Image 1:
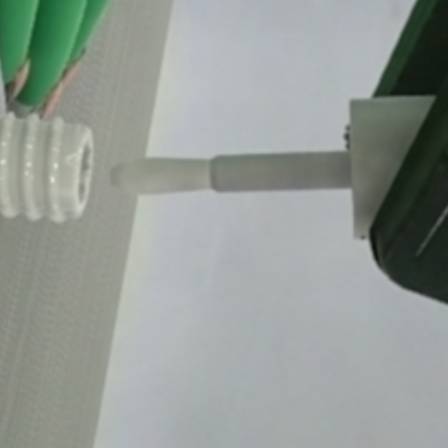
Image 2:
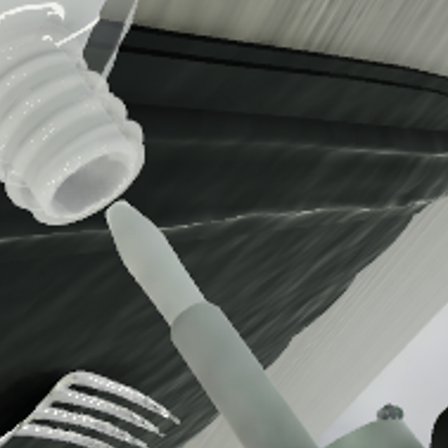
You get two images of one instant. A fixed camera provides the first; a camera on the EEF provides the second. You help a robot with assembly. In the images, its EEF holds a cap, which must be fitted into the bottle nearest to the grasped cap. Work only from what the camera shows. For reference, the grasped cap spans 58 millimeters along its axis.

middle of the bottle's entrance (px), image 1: [85, 172]
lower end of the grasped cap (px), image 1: [111, 177]
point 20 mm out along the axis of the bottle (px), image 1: [261, 191]
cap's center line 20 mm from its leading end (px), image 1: [288, 171]
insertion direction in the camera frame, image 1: [-0.99, -0.10, 0.05]
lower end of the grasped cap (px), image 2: [117, 210]
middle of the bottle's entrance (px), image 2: [93, 185]
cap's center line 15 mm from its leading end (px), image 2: [216, 354]
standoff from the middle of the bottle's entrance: 0.0029 m
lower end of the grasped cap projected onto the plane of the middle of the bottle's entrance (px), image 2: [97, 183]
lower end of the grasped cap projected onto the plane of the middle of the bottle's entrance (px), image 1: [85, 174]

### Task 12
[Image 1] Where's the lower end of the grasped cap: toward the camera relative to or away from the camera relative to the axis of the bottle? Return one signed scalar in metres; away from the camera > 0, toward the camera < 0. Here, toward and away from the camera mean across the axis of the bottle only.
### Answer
+0.0004

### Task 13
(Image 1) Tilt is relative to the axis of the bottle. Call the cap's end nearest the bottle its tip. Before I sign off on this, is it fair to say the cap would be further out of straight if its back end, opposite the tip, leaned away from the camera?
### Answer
No

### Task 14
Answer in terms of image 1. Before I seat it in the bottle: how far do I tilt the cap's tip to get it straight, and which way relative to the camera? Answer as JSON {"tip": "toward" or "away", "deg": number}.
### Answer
{"tip": "toward", "deg": 2}

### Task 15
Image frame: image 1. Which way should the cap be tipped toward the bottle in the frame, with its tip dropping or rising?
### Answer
rising

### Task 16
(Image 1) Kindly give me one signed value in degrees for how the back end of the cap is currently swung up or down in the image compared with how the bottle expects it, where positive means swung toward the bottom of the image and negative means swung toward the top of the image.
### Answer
-8°
